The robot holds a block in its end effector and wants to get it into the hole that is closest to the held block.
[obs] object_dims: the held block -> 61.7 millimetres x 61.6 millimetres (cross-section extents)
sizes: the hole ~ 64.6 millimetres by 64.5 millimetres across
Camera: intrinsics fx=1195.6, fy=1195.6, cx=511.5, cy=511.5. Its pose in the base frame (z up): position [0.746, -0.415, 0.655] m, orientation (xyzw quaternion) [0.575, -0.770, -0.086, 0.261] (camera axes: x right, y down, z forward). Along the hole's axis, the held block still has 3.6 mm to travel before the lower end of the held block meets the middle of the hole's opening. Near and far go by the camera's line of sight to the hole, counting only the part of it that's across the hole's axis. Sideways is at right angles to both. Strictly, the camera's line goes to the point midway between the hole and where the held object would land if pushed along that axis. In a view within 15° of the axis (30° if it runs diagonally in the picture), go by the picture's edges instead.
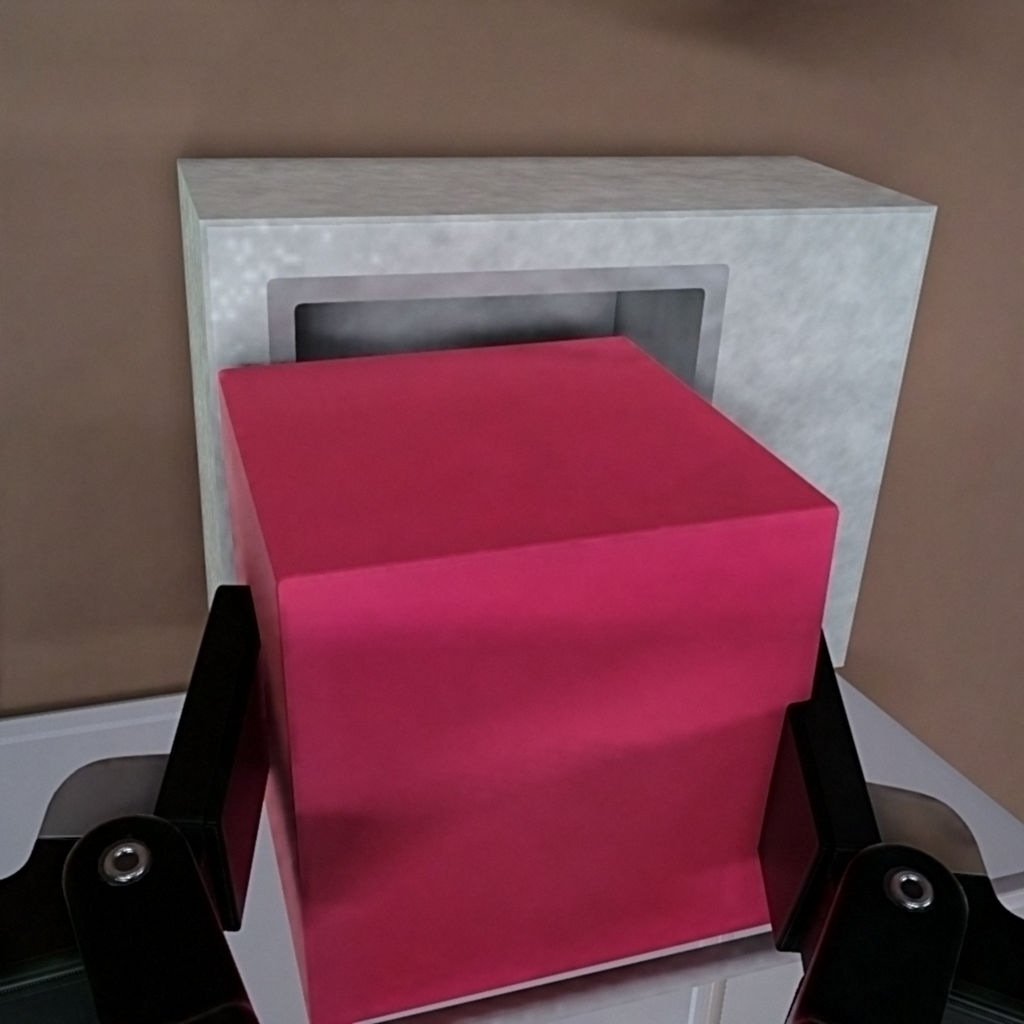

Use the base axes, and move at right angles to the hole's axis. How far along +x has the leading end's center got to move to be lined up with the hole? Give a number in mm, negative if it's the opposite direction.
1.9

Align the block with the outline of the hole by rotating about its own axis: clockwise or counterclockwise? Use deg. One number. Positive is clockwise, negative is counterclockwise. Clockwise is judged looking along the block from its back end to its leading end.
1.7

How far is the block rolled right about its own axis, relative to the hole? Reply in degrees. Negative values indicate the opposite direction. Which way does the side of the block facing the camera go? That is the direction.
-1.7

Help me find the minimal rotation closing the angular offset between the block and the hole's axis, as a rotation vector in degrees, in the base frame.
[0, 0, 0]

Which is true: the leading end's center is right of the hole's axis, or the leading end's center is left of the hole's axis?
left

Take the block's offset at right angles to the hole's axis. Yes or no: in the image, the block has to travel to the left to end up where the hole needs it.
No

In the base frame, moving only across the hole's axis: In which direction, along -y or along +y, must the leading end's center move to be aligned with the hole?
-y

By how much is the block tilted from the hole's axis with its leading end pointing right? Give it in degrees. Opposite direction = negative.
0.0

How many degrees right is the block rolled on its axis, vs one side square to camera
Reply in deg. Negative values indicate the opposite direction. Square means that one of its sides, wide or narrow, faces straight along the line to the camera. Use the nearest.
24.8

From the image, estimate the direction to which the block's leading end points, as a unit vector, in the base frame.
[-0.01, 0.00, -1.00]

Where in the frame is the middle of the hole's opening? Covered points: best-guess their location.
[501, 490]

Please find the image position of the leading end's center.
[433, 537]

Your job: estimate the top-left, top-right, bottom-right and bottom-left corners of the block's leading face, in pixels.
[215, 367], [626, 334], [604, 671], [249, 729]

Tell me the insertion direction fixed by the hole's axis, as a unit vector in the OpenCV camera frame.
[-0.30, -0.43, 0.85]

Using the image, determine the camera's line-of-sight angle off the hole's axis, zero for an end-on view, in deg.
30.8°

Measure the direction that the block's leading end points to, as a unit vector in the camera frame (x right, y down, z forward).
[-0.30, -0.43, 0.85]

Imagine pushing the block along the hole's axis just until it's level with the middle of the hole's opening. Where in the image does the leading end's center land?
[427, 527]

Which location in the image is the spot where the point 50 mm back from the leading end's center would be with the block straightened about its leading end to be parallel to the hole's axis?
[534, 721]
